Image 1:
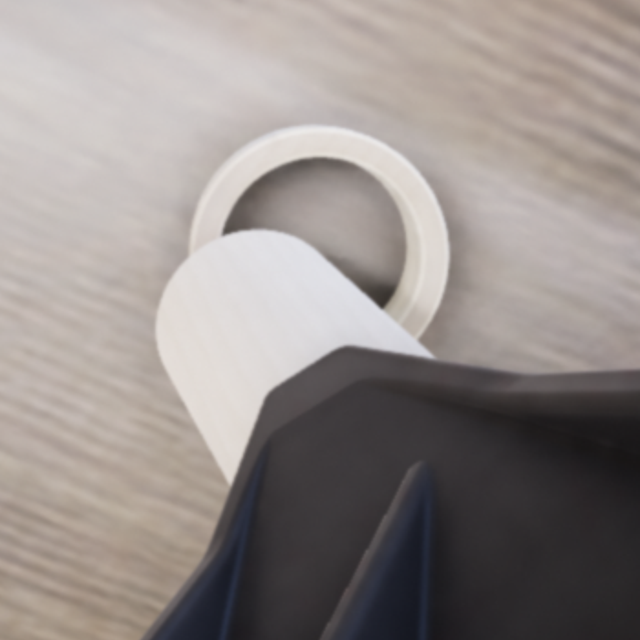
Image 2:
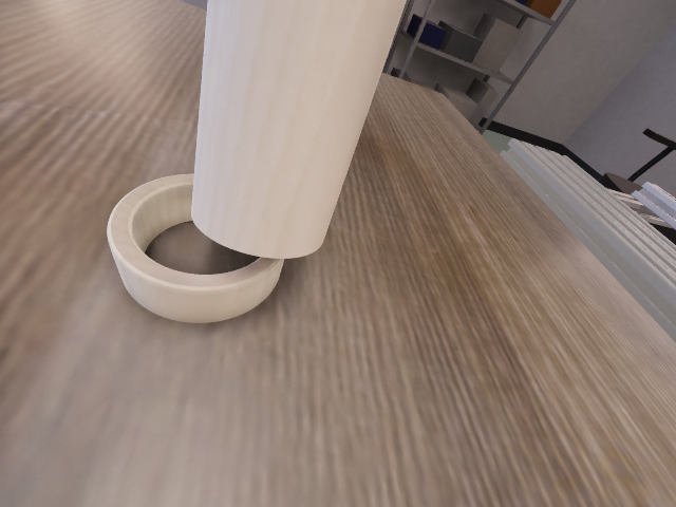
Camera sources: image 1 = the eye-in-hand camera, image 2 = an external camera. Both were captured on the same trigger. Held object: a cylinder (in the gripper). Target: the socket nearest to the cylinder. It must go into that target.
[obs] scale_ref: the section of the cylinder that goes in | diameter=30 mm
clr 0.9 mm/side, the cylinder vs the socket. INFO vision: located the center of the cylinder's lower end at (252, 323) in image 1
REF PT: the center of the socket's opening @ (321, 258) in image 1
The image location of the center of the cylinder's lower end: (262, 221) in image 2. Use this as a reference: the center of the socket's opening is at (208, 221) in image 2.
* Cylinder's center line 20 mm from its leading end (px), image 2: (281, 134)
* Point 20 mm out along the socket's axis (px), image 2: (207, 151)
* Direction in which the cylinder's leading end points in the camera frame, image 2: [-0.32, 0.82, 0.48]
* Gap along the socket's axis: 8.8 mm
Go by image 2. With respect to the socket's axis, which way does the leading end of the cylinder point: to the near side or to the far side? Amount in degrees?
Near side, 15°
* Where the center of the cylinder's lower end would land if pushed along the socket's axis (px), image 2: (258, 246)
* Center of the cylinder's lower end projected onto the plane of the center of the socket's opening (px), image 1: (250, 314)
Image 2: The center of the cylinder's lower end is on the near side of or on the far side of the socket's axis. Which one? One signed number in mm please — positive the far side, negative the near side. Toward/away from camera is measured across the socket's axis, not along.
-7.4
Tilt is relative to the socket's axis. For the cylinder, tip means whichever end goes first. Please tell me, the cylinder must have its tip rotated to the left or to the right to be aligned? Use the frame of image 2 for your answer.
To the right.
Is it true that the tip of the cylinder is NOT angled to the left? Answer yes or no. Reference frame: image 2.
no
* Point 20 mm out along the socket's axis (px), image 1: (333, 276)
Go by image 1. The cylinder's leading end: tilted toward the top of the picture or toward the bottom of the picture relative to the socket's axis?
Up
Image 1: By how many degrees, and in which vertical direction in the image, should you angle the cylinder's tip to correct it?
9° down
